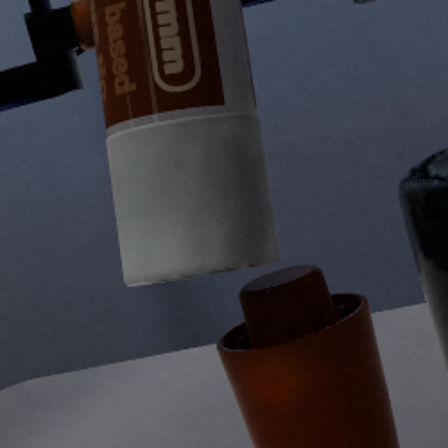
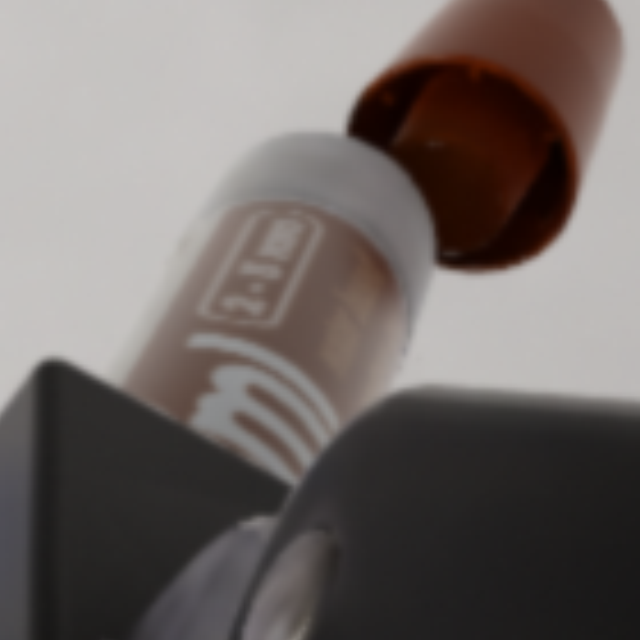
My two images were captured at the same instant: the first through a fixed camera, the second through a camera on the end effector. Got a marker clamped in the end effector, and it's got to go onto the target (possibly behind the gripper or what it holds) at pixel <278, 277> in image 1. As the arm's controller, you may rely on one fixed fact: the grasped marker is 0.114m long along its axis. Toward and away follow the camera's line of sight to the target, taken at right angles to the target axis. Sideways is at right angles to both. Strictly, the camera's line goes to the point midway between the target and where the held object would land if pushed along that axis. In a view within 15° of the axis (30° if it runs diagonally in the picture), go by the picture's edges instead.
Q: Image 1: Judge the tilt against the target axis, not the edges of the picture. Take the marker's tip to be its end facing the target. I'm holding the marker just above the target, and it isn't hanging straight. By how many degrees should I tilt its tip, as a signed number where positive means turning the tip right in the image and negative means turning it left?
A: 8°
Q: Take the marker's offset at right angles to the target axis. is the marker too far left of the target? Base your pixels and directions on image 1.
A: yes
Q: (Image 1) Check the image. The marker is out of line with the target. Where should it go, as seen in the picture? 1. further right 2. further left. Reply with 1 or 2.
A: 1
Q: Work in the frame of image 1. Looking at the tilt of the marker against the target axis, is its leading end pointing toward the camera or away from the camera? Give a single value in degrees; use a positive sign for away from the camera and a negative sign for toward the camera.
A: -12
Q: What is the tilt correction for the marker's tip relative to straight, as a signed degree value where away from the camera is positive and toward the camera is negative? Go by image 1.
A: +12°
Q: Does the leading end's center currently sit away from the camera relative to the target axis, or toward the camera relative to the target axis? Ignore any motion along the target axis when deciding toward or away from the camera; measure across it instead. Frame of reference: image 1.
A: Toward
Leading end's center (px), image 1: (204, 274)
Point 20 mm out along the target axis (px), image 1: (229, 110)
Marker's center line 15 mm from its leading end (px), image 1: (185, 141)
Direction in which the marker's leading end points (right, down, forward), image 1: [0.16, 0.97, -0.19]
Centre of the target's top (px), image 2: (439, 197)
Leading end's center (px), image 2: (317, 244)
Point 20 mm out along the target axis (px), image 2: (359, 330)
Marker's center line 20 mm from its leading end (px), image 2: (274, 334)
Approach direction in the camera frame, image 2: [0.30, -0.45, 0.84]
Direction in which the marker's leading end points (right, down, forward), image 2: [0.14, -0.28, 0.95]
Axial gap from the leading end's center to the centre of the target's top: 4 mm
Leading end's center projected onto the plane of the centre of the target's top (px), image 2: (332, 221)
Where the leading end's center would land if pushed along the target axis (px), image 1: (213, 305)
